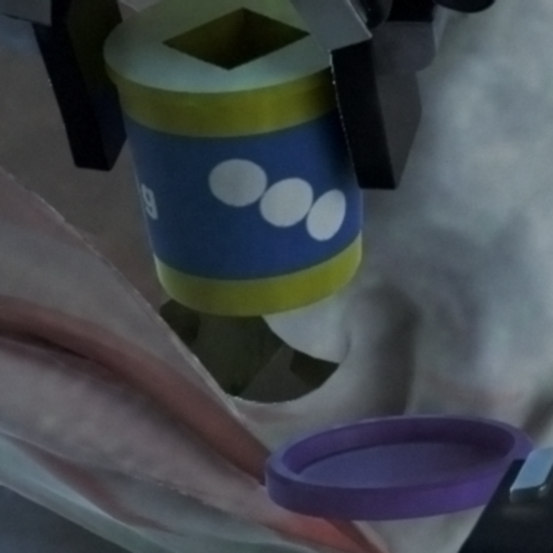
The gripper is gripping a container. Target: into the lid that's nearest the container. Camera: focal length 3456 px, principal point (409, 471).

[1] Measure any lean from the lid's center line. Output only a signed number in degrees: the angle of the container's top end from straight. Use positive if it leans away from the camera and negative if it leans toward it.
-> -15
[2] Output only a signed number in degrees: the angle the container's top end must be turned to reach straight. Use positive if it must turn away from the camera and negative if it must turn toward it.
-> 15
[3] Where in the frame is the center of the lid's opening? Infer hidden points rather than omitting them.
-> (398, 450)
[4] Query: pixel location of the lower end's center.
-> (260, 269)
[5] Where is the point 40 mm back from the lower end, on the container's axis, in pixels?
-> (238, 75)
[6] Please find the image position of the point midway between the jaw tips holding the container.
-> (252, 156)
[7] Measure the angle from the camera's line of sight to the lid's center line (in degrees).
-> 74°
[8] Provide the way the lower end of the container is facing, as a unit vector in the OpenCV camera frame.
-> [0.08, 0.85, 0.52]
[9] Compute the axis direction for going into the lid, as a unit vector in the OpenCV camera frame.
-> [0.07, 0.96, 0.28]
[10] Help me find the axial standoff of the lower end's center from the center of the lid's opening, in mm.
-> 38 mm
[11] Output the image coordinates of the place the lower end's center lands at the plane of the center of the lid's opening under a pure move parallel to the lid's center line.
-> (277, 461)
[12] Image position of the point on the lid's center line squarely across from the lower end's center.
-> (383, 258)
